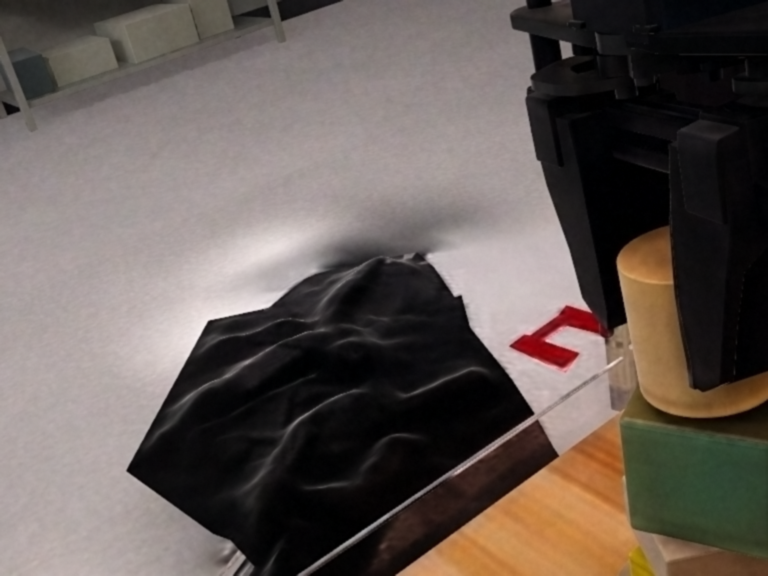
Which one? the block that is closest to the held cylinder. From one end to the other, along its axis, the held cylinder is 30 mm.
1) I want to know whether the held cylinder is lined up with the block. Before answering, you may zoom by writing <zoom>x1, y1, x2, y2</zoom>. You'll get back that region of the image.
<zoom>538, 270, 768, 500</zoom>
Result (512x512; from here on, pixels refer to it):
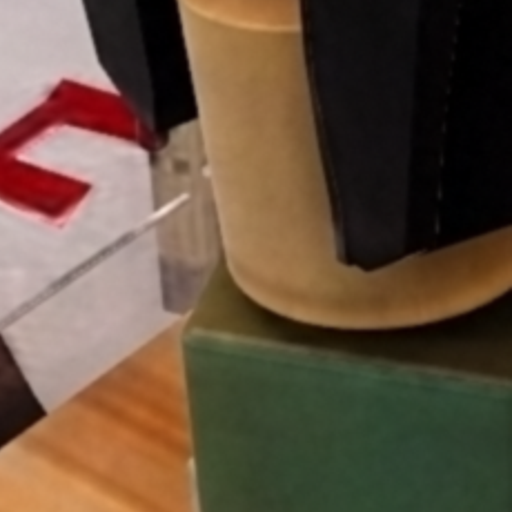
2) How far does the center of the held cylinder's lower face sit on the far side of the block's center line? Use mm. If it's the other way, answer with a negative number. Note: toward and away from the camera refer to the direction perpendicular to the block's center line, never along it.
0.2
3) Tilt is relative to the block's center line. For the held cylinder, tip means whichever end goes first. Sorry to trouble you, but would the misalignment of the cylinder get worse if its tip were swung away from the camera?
No
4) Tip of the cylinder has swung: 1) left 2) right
2
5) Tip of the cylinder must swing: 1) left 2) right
1
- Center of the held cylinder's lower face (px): [381, 246]
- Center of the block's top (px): [378, 273]
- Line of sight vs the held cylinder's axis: 58 degrees
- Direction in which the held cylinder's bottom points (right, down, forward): [0.27, 0.88, 0.38]
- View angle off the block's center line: 54 degrees
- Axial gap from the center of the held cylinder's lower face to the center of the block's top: 3.0 mm
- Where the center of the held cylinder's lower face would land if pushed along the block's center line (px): [382, 271]
